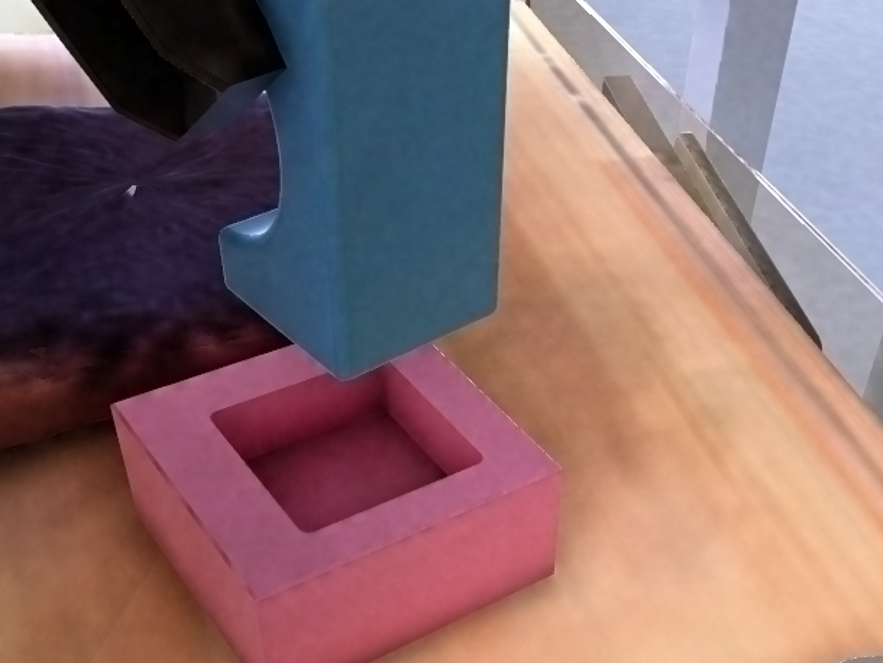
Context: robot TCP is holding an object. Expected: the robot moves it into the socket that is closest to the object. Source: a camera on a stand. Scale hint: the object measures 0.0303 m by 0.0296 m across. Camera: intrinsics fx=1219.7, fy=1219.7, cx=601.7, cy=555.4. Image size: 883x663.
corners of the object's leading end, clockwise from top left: (222, 289), (380, 228), (501, 315), (342, 388)
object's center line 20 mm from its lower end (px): (356, 183)
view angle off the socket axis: 50°
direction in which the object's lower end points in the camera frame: [-0.10, 0.69, 0.72]
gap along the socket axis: 2.43 cm
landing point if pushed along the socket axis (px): (370, 426)
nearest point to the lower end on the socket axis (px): (336, 312)
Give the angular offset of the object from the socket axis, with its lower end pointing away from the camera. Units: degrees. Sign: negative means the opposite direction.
1
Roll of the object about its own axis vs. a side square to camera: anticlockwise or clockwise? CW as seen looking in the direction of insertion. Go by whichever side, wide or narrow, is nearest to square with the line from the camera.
anticlockwise
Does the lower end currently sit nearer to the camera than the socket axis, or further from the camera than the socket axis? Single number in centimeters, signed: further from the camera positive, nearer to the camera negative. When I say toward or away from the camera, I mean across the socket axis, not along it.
0.26
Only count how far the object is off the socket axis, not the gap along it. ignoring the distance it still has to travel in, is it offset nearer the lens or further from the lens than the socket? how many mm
further from the lens, 2.6 mm
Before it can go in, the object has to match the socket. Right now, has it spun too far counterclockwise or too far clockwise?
counterclockwise
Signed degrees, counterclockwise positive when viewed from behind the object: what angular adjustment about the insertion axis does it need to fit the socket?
-7
